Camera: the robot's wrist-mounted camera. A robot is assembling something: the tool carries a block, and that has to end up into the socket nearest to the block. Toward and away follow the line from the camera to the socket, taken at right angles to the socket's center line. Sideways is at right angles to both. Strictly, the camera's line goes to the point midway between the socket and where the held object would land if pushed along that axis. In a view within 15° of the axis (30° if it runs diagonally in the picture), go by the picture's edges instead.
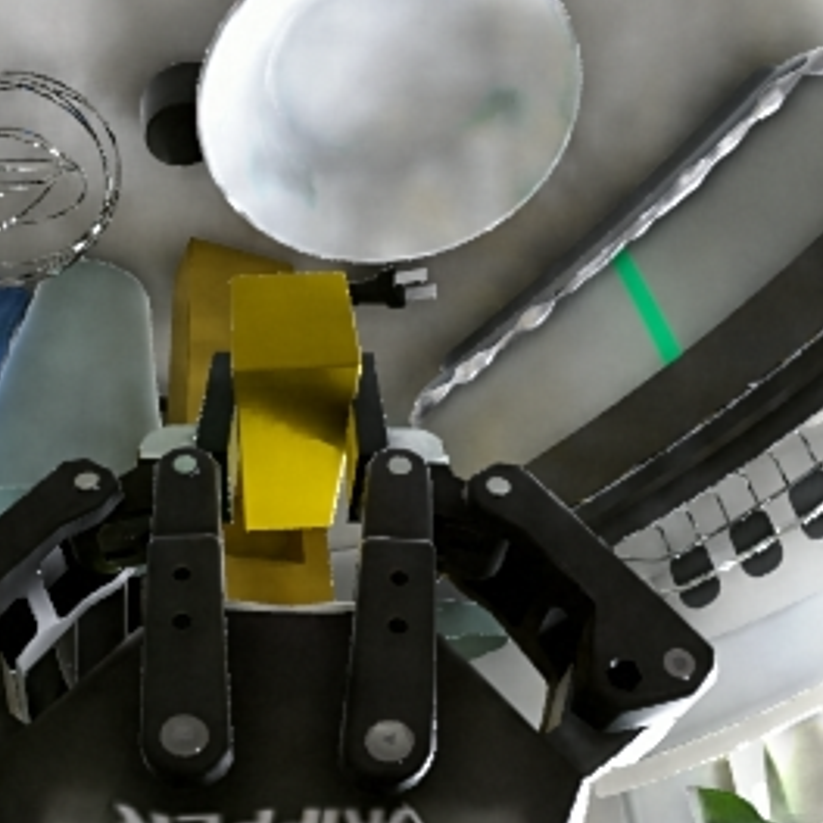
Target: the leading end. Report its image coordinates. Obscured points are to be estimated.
[285, 489]
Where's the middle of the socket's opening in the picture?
[263, 520]
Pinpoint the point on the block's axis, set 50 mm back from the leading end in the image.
[289, 401]
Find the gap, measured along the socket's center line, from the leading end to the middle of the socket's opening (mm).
19 mm
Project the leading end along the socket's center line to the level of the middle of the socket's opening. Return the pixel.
[262, 514]
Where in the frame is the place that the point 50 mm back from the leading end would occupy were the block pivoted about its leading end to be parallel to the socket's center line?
[364, 402]
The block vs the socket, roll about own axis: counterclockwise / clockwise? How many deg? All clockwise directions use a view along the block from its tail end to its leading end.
0 degrees
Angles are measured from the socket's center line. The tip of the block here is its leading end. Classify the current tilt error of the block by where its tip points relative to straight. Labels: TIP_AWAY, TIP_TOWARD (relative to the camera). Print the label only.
TIP_AWAY
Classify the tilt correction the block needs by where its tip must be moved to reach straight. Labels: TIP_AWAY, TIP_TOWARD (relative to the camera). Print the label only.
TIP_TOWARD
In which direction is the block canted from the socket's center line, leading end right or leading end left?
right
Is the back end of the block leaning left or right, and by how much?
Left, 17°
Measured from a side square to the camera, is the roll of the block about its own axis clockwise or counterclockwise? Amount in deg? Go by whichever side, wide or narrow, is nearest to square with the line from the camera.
counterclockwise, 6 degrees
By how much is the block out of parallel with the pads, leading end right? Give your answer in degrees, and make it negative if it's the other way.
-1
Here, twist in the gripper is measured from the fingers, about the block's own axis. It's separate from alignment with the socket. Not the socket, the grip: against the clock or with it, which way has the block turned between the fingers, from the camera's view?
against
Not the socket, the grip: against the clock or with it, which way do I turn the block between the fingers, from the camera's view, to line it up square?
with
